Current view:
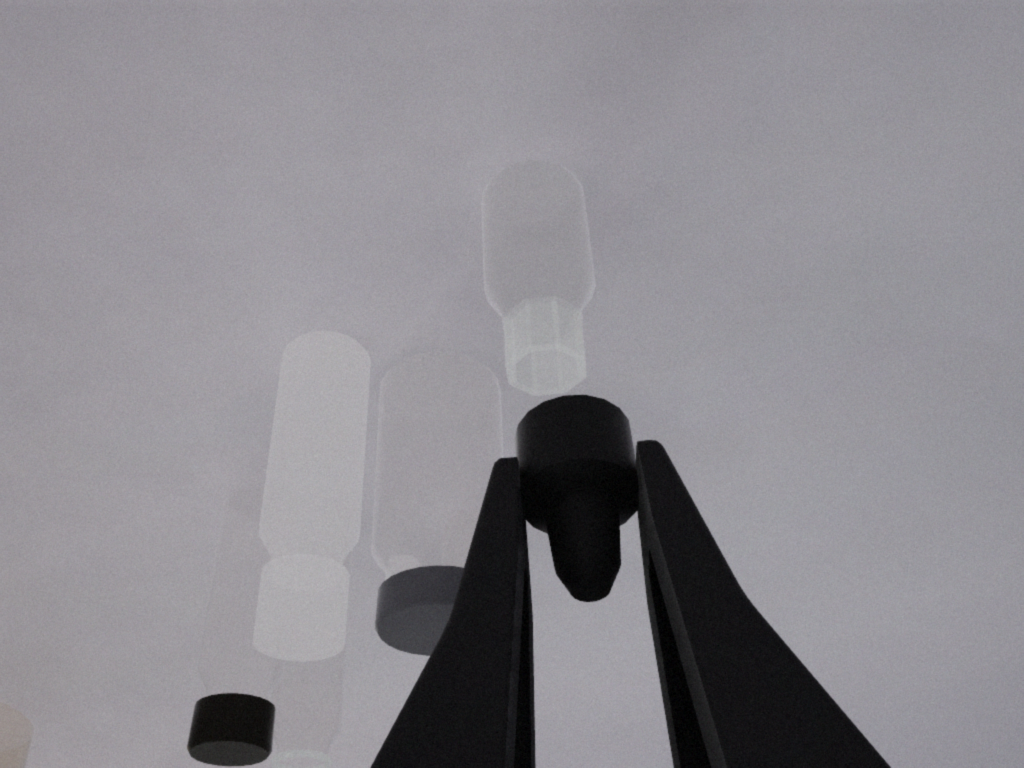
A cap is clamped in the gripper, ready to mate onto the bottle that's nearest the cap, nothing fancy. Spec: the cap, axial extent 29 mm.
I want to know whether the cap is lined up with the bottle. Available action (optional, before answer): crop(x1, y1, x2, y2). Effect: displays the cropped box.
crop(290, 240, 760, 710)
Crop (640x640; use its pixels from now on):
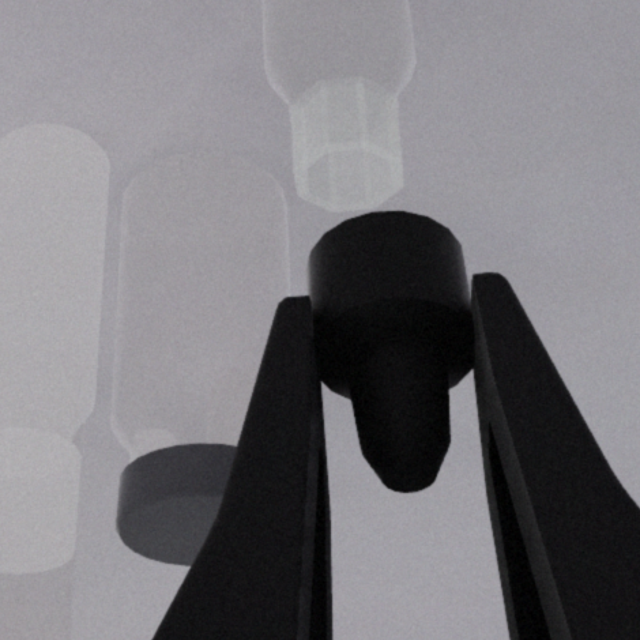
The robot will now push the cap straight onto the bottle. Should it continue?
No. Tilt the cap's tail end 8° to the far side, pivoting on its leading end. Move the cap 0.0035 m left. Then guide it straight on.
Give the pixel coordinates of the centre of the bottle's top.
x=348, y=178
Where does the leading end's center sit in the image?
x=385, y=266
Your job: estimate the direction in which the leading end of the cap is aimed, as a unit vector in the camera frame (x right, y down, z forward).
[-0.02, -0.69, 0.73]
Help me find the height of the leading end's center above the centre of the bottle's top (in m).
0.0132 m
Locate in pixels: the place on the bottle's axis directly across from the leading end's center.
x=355, y=267
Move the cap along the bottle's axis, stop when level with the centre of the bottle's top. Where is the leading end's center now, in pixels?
x=376, y=178
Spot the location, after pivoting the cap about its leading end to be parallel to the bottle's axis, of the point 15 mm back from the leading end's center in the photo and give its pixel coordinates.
x=396, y=378
